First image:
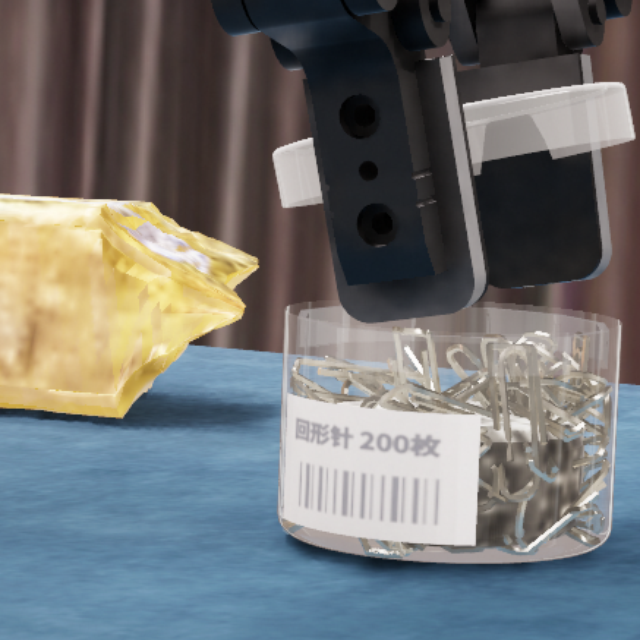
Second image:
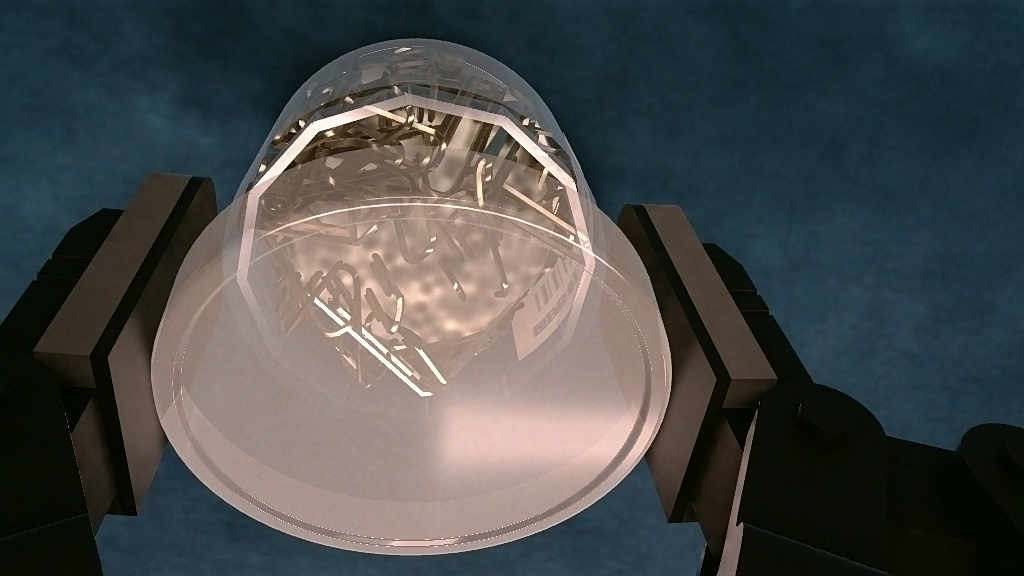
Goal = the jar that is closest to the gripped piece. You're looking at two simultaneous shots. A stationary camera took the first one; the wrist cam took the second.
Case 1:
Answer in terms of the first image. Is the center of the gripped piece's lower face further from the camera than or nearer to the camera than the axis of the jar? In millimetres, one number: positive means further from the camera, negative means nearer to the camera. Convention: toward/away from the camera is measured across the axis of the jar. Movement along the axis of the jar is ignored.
0

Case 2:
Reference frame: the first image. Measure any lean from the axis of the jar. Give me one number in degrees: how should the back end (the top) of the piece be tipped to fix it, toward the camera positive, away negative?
+5°

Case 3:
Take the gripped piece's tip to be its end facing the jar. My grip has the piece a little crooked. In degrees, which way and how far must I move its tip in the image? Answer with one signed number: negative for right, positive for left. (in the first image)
14°

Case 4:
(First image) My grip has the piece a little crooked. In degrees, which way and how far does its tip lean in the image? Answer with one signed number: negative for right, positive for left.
-14°
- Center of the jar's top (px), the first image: x=453, y=320
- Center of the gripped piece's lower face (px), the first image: x=458, y=172
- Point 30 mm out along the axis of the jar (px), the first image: x=461, y=133
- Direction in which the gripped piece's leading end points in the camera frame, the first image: [0.19, 0.98, 0.03]
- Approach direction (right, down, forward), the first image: [-0.04, 0.99, 0.11]
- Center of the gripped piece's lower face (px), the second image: x=419, y=354
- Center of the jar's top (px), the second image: x=418, y=271
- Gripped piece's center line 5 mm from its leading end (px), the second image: x=418, y=384
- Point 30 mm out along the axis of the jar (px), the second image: x=417, y=381
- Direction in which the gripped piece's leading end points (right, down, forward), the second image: [-0.07, -0.64, 0.77]
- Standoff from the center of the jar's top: 24 mm
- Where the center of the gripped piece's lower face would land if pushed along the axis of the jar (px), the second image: x=419, y=272
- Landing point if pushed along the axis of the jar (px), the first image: x=452, y=320

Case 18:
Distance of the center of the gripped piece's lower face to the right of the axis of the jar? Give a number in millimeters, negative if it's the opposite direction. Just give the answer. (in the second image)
0
